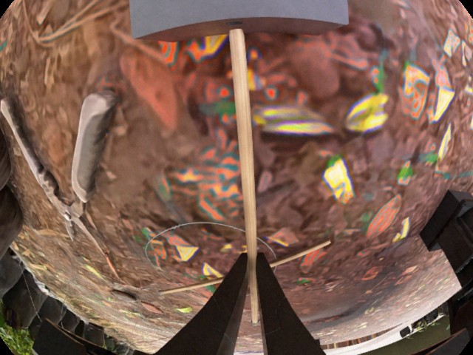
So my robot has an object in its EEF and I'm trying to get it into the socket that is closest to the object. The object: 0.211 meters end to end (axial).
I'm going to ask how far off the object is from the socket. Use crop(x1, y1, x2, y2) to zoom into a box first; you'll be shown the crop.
crop(190, 0, 290, 100)
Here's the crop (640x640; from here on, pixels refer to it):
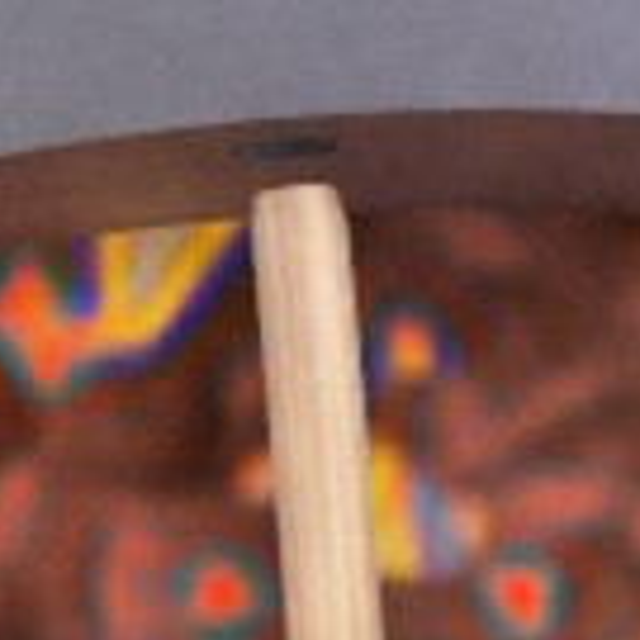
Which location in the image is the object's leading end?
(297, 195)
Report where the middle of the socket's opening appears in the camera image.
(283, 149)
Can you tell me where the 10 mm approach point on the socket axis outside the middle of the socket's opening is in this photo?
(293, 312)
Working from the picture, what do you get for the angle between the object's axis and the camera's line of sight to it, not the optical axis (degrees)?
73°
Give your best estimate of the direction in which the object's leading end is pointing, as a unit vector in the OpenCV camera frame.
[-0.08, -0.89, -0.44]
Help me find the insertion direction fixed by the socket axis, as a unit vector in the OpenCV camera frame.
[-0.06, -0.83, -0.55]
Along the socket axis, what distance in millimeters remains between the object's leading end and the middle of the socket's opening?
3.1 mm
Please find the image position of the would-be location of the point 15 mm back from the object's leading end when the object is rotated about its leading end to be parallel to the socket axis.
(312, 448)
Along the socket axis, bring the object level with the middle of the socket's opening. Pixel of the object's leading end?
(293, 143)
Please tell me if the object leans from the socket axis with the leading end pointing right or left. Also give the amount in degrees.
Left, 2°
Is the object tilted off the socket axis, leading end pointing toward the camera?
No
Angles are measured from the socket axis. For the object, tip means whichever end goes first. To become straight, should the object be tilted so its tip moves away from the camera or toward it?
It should be tilted so its tip moves toward the camera.
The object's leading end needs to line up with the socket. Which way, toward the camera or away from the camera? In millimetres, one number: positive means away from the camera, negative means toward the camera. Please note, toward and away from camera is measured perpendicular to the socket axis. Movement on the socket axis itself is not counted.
1.5
